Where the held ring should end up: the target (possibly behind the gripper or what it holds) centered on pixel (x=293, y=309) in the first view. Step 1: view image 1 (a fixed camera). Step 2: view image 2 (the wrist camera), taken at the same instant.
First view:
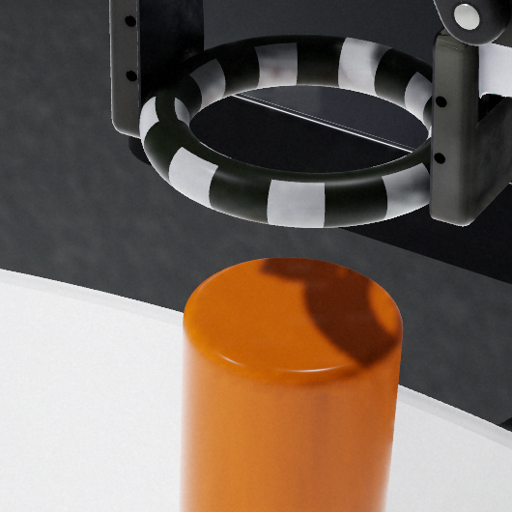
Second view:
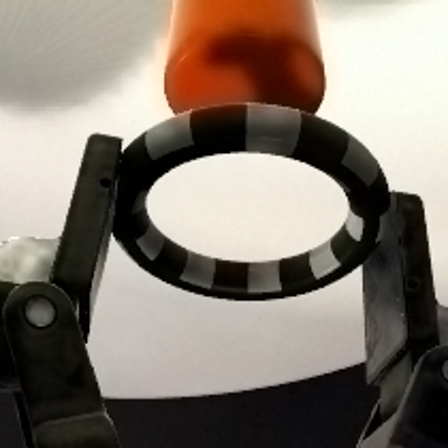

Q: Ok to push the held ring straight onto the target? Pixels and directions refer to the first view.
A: Yes. It's lined up and straight, so slide it straight on.
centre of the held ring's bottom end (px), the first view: [308, 151]
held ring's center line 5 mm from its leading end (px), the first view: [309, 126]
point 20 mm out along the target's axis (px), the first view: [298, 216]
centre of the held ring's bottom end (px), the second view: [247, 196]
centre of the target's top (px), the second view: [244, 96]
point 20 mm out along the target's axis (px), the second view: [244, 157]
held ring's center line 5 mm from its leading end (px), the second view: [247, 214]
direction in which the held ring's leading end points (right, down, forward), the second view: [0.04, -0.64, 0.76]
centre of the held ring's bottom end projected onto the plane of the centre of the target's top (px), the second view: [247, 90]
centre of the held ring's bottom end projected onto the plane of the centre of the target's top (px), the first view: [299, 304]
